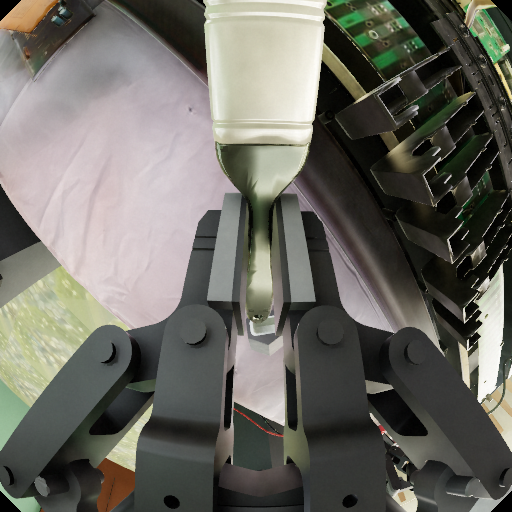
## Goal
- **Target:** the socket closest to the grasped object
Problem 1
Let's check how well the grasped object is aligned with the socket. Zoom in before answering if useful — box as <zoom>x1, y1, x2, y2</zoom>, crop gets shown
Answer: <zoom>220, 270, 330, 380</zoom>
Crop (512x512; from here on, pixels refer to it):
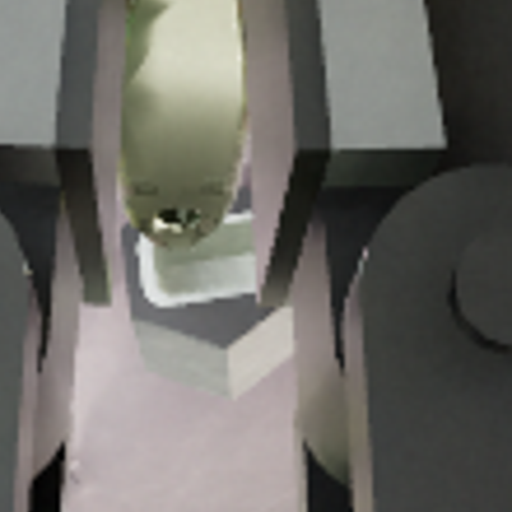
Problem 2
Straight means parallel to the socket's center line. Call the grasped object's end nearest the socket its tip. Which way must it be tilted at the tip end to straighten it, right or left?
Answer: right
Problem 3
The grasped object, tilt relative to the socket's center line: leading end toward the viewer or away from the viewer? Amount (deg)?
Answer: 4° away
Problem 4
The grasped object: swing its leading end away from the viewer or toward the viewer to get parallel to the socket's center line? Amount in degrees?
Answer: 4° toward
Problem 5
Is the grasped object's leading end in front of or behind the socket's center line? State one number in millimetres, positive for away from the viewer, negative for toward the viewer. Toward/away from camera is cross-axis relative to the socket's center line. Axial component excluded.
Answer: -2.8
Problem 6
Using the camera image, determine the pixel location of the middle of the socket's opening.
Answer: (211, 257)
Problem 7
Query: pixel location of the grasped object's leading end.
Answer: (176, 228)
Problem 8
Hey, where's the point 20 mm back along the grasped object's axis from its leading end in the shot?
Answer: (177, 157)
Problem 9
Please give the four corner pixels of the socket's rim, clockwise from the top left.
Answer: (149, 234), (262, 217), (274, 280), (158, 299)
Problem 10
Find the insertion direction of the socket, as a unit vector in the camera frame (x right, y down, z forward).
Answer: [0.08, 0.66, 0.74]
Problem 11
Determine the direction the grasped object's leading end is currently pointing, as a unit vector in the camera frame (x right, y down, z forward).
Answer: [0.00, 0.62, 0.79]
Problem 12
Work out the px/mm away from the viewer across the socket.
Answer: 6.4
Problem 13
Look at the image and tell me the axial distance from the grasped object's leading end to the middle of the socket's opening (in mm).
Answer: 16.0
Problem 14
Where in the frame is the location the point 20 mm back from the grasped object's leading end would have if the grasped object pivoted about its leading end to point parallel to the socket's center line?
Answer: (163, 148)
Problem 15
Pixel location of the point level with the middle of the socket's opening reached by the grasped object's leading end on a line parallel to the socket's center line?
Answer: (184, 279)
